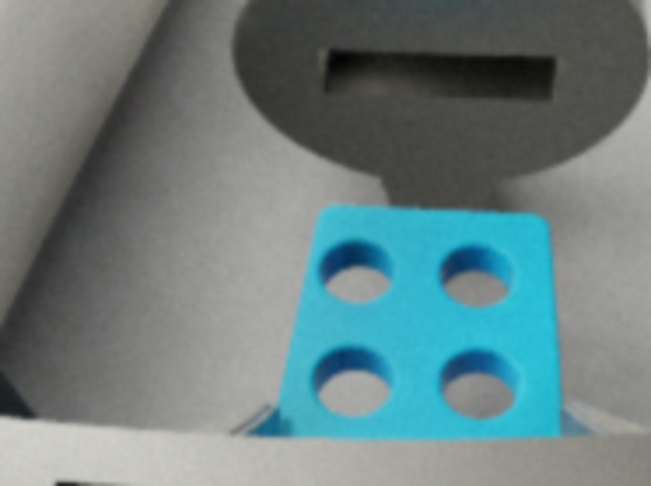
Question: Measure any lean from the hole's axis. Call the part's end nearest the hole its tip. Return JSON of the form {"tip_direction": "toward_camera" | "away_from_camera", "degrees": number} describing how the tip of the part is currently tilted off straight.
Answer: {"tip_direction": "away_from_camera", "degrees": 5.2}
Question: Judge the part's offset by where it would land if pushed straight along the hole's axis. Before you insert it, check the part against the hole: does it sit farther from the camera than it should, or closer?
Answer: Farther
